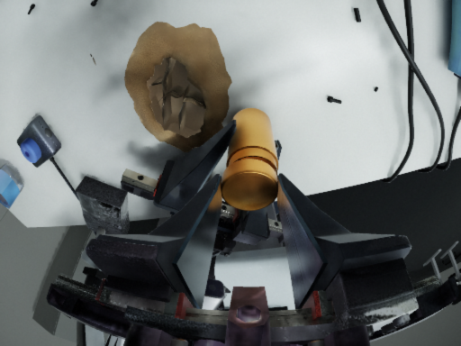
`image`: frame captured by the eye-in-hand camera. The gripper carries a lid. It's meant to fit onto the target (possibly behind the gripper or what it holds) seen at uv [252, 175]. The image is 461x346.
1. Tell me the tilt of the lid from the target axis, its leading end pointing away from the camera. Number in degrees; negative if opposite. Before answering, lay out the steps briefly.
Leading end at (249, 180)
10 mm back along its center line: (249, 192)
If it were straight, that would be at (249, 193)
The difference has a component of 0.4 px closer to the camera
At about 1.18 px/mm, that's 0.4 / 1.18 = 0.3 mm
Its back end leans asin(0.3 / 10) = 2° that way, so its leading end points farther from the camera
Answer: 2
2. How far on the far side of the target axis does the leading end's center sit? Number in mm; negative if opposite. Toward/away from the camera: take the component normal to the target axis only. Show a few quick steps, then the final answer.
Leading end at (249, 180), target at (252, 175)
Gap along the axis ≈ 3.1 mm
Pushed straight on, it lands at (249, 177)
Its miss has a component of 1.8 px farther from the camera
Scale that way ≈ 1.19 px/mm
Offset = 1.8 / 1.19 = 1.5 mm
Answer: 1.5
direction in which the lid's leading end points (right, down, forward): [0.06, -0.65, 0.75]
